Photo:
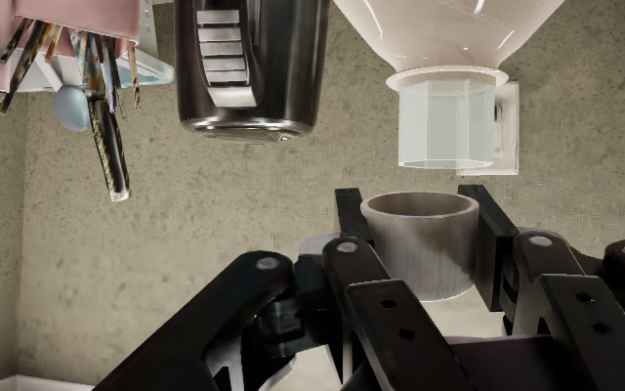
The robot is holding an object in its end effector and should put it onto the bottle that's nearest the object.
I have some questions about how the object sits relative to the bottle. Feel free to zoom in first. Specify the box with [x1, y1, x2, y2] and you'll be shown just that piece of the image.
[270, 50, 560, 340]
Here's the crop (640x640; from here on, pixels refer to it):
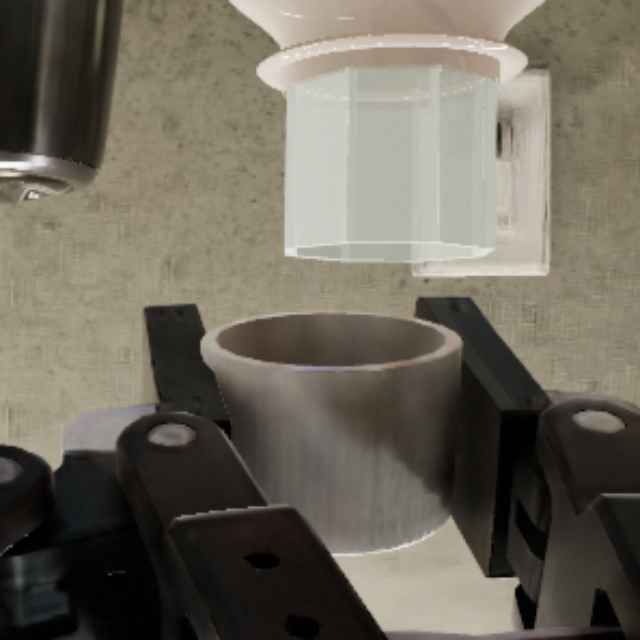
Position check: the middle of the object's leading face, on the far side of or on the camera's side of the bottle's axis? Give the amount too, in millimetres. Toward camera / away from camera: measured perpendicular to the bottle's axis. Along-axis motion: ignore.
Can't tell exactly from this view: probably between 6.0 mm to the camera's side and 6.0 mm to the far side. I'd look again from closer, or from another side.
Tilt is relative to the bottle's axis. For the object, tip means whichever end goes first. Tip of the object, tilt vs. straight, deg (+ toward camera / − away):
16°
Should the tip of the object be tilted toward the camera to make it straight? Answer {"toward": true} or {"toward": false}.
{"toward": false}
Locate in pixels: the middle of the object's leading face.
(329, 335)
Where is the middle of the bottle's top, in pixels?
(384, 252)
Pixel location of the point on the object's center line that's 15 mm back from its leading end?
(327, 449)
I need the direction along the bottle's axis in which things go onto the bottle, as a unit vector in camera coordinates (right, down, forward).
[0.02, -1.00, 0.04]
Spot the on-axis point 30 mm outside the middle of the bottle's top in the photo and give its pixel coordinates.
(381, 492)
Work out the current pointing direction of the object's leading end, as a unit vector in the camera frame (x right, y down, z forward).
[-0.03, -0.97, -0.23]
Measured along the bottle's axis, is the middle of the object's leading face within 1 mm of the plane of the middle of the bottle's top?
no
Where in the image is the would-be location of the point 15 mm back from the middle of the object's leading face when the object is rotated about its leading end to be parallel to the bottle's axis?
(327, 456)
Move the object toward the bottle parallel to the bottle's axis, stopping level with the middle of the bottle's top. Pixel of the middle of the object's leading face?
(330, 251)
